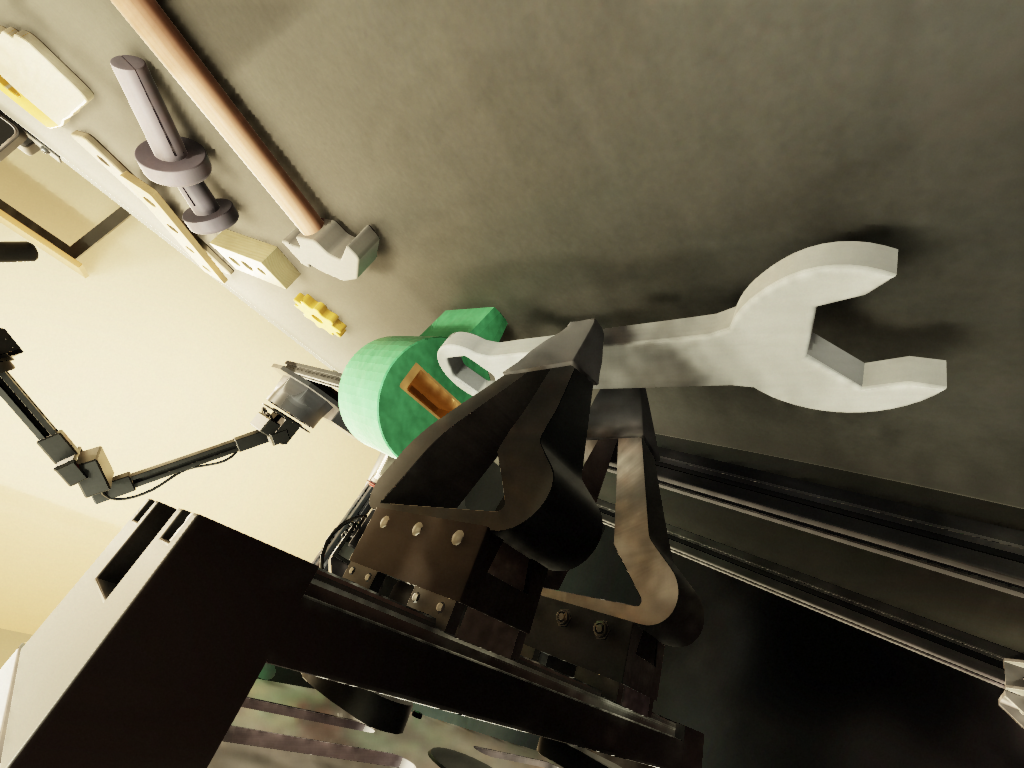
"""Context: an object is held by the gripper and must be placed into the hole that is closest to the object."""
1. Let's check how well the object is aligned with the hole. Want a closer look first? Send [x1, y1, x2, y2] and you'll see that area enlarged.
[320, 110, 760, 550]
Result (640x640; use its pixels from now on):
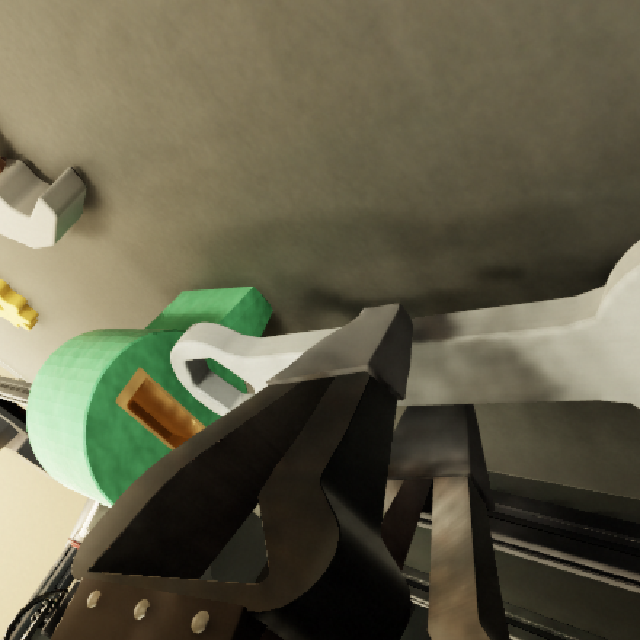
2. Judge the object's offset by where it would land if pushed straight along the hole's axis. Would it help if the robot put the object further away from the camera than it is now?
Yes
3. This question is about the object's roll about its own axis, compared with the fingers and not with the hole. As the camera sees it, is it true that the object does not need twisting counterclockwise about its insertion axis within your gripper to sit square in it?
No
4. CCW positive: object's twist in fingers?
-4.7°
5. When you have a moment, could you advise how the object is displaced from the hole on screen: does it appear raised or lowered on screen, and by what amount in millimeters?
Raised, 16.6 mm
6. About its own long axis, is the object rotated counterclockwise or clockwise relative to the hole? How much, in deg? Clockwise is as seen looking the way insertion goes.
4.8° clockwise
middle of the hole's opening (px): (176, 427)
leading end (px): (193, 380)
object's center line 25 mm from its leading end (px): (242, 376)
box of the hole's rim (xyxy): [125, 377, 221, 473]
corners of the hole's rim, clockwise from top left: (146, 377), (221, 446), (204, 473), (125, 406)
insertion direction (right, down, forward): [-0.67, -0.09, 0.74]
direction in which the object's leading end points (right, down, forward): [-0.69, 0.02, 0.73]
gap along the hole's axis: 10.8 mm
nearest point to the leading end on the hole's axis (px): (194, 431)
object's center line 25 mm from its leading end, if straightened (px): (240, 386)
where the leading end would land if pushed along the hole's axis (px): (175, 378)
